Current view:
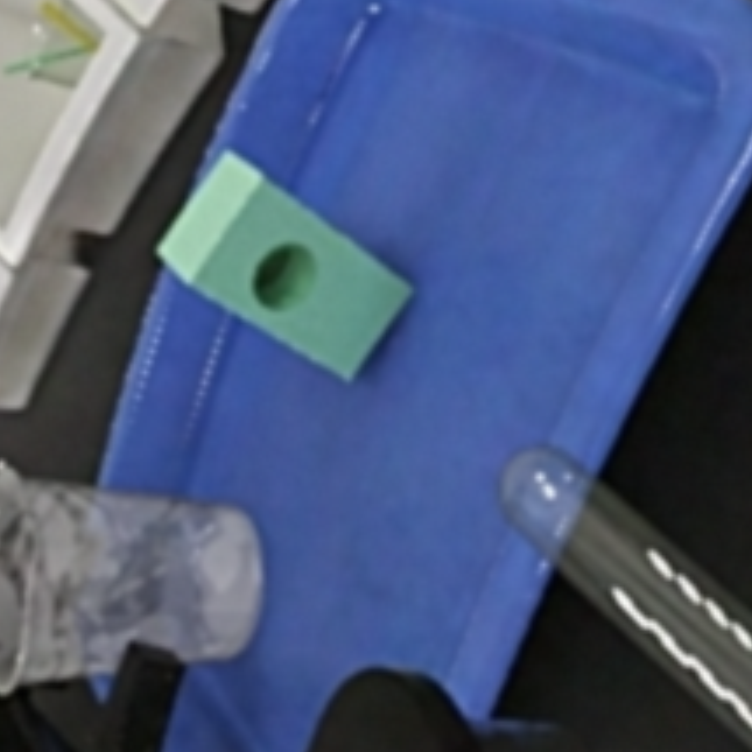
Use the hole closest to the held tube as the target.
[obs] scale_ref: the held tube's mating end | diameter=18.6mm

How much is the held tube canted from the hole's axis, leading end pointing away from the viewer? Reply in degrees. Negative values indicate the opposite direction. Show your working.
If it were straight, the held tube would be seen about 48° from end-on
It's seen about 58° from end-on
Its rear end leans 58 - 48 = 10° away from the viewer, so its leading end points toward the viewer
So: -10

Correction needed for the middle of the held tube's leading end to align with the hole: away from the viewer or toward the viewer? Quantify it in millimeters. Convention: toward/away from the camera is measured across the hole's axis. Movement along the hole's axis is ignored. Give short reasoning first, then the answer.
Leading end at (513, 465), hole at (285, 277)
Gap along the axis ≈ 139.4 mm
Pushed straight in, it lands at (260, 254)
Its miss has a component of 33.4 px toward the viewer
Scale that way ≈ 2.7 px/mm
Offset = 33.4 / 2.7 = 12.4 mm
So: Away, 12.4 mm
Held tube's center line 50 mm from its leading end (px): (681, 617)
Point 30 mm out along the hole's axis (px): (324, 310)
